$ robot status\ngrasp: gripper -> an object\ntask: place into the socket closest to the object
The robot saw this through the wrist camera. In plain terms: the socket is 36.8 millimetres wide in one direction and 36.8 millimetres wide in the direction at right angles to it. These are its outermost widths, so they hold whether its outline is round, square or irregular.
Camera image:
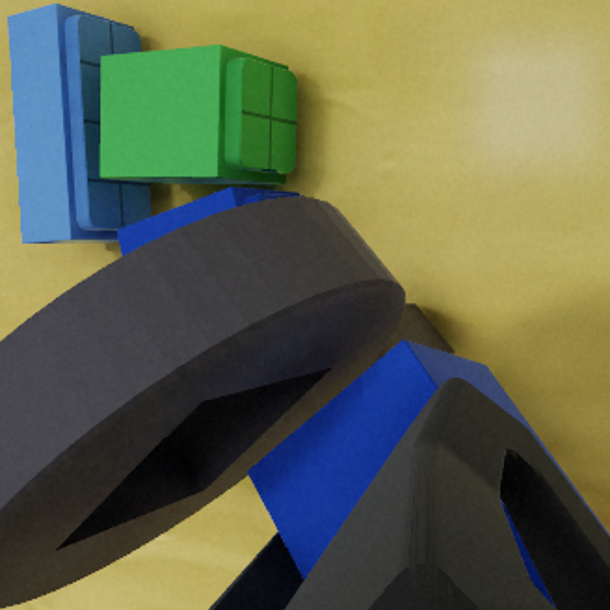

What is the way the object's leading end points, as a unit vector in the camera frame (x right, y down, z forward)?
[-0.47, -0.75, 0.46]
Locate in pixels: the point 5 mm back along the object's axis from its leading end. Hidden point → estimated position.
(389, 441)
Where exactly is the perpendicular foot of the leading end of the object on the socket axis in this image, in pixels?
(241, 512)
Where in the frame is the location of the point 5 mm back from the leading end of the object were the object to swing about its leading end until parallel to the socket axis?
(392, 440)
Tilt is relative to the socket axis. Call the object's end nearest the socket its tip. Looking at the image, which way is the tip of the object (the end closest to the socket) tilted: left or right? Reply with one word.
right
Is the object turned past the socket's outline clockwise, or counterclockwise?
clockwise
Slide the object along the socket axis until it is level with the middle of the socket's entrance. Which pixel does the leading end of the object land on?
(331, 360)
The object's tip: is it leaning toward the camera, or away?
away
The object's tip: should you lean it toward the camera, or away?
toward
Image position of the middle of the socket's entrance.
(201, 454)
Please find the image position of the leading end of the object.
(372, 414)
